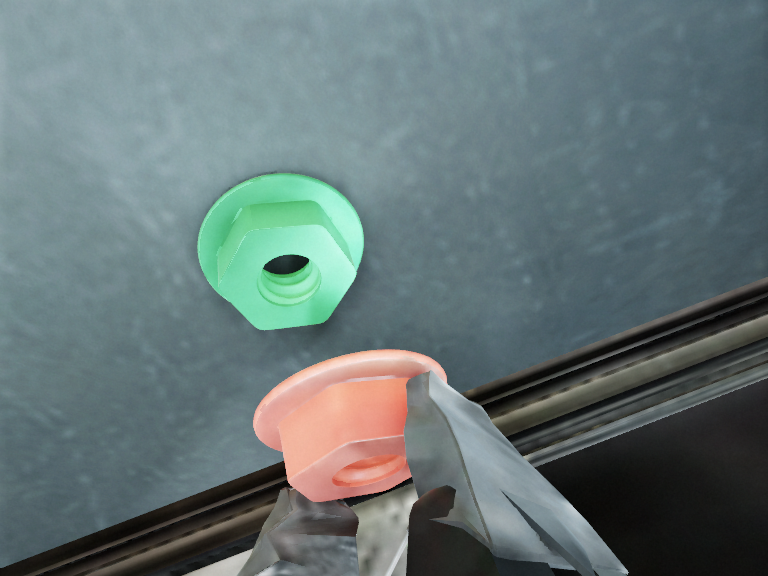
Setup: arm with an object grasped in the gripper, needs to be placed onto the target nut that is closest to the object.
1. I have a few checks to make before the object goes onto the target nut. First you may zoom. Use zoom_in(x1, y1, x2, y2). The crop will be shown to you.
zoom_in(130, 130, 570, 570)
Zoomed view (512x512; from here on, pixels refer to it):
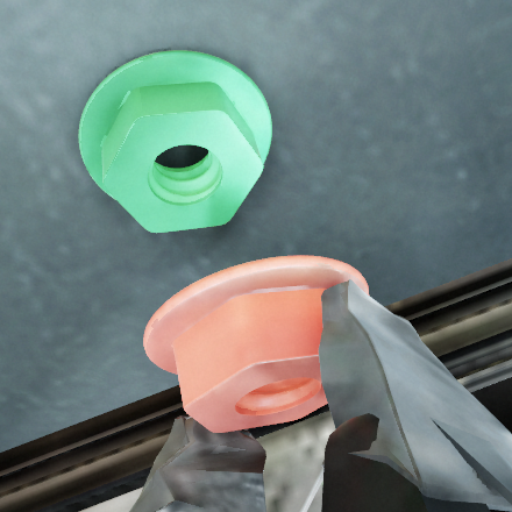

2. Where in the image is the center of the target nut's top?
(185, 176)

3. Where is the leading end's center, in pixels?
(258, 316)

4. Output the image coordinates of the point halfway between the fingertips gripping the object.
(292, 360)

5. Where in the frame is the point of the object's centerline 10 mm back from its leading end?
(273, 378)

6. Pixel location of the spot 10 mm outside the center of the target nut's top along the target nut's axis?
(192, 213)

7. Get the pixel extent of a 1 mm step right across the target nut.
6.1

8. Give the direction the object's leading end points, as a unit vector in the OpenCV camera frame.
[-0.26, -0.77, 0.58]

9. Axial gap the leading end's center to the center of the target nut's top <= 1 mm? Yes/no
no

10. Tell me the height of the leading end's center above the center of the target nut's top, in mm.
23.1 mm

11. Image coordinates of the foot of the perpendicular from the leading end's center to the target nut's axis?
(203, 272)

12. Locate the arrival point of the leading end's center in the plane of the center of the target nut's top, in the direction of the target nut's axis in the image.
(233, 220)

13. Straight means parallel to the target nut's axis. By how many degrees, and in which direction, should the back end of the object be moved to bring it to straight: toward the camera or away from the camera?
16°, toward the camera

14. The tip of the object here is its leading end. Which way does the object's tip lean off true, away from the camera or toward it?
Toward

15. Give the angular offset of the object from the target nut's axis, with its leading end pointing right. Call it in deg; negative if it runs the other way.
0

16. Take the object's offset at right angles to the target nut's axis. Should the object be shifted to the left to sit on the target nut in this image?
Yes

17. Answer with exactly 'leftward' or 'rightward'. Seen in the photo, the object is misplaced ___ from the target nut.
rightward

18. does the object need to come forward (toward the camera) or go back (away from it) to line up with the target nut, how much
forward, 11.7 mm

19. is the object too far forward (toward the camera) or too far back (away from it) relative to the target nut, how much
too far back, 11.7 mm

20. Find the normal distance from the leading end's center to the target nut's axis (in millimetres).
13.3 mm
